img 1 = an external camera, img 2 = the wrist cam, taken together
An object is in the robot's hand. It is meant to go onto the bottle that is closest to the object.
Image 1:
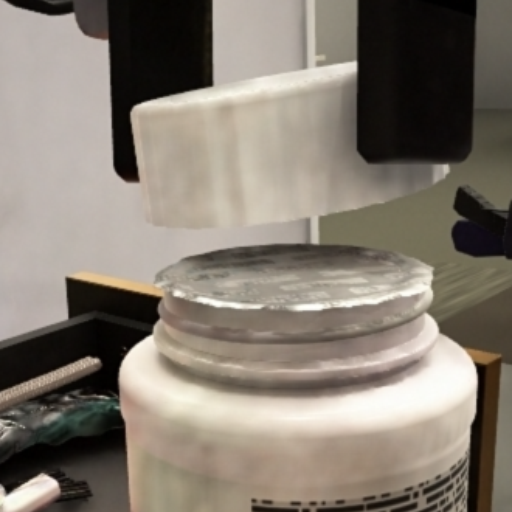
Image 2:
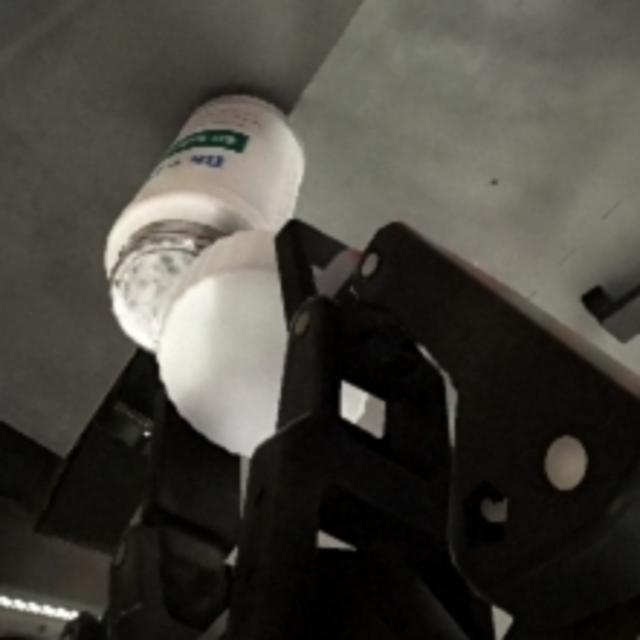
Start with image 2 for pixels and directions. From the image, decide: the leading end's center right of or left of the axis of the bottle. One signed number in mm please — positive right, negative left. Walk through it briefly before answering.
Leading end at (271, 322), bottle at (177, 303)
Gap along the axis ≈ 6.4 mm
Pushed straight on, it lands at (275, 306)
Its miss has a component of 94.3 px right
Scale that way ≈ 3.72 px/mm
Offset = 94.3 / 3.72 = 25.3 mm
So: 25.3
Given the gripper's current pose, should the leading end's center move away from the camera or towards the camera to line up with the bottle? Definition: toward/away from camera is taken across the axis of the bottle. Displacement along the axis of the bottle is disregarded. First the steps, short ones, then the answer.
Image 2: leading end at (271, 322), bottle at (177, 303)
Image 1: leading end at (292, 194), bottle at (292, 269)
Let g be the gap along the axis, d the offset away from image 2's camera, and s the offset to the right in image 2
s ≈ 25.3 mm
In image 2 it looks -5.6 mm out along the axis: 0.64 g + 0.77 d - 0.08 s = -5.6
In image 1 it looks 12.9 mm out along the axis: 0.97 g - 0.09 d + 0.23 s = 12.9
Solving: g = 6.4 mm, d = -9.9 mm
So: away
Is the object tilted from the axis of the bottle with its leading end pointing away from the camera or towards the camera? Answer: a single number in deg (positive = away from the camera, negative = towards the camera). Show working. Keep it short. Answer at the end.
If it were straight, the object would be seen about 39° from end-on
It's seen about 32° from end-on
Its back end leans 39 - 32 = 7° towards the camera, so its leading end points away from the camera
So: 7
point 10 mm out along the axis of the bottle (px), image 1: (291, 201)
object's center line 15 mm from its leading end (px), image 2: (263, 356)
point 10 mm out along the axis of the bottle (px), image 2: (166, 326)
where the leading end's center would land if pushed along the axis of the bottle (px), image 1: (292, 230)
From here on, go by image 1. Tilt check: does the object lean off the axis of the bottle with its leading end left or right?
right
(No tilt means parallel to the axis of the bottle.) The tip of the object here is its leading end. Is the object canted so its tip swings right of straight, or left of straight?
Right
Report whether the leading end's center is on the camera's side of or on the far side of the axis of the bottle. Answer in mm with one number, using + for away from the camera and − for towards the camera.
27.3
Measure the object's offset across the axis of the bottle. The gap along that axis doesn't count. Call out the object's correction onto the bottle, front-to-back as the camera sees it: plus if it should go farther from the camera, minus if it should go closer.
-27.3 mm
